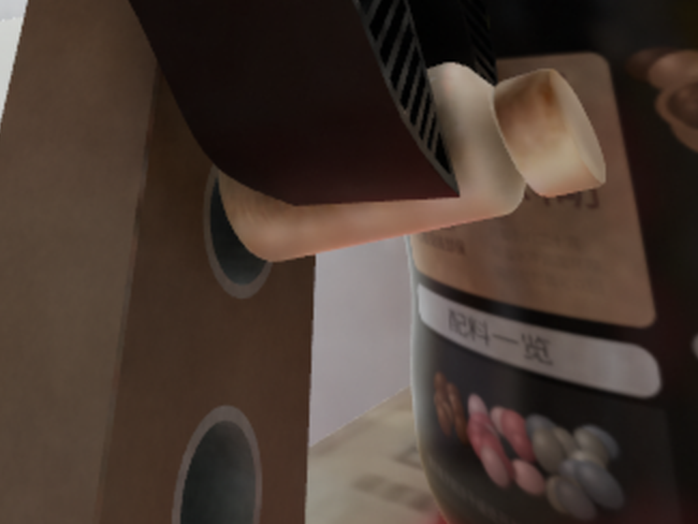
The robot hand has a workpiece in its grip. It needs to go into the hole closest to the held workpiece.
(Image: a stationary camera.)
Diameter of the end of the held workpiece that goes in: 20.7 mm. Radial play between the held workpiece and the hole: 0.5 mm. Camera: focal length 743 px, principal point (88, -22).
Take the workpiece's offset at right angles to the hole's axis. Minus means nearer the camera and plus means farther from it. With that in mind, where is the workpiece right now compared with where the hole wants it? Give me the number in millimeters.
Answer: -7 mm

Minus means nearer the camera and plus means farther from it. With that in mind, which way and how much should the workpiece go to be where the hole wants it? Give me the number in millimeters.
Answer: +7 mm

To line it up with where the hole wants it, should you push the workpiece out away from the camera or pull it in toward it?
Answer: Push out

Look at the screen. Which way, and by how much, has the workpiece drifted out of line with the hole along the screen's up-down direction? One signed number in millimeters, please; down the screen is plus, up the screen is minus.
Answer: -3 mm

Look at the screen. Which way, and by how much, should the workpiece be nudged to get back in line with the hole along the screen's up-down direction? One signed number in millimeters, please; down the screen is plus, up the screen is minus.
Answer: +3 mm

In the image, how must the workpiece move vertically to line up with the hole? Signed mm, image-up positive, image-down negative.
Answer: -3 mm

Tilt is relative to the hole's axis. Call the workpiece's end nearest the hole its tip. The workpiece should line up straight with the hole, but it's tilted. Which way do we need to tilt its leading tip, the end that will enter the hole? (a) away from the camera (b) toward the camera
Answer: b

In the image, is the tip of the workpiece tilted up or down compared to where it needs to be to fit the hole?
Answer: down
